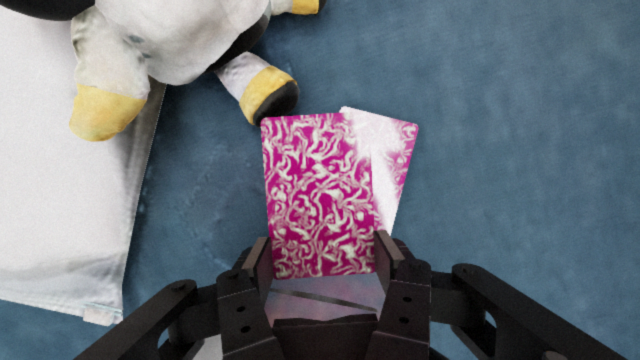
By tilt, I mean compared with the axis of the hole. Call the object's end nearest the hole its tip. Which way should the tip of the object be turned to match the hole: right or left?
Left
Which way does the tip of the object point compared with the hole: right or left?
Right
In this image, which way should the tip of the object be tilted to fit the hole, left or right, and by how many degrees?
Left, 15.3 degrees
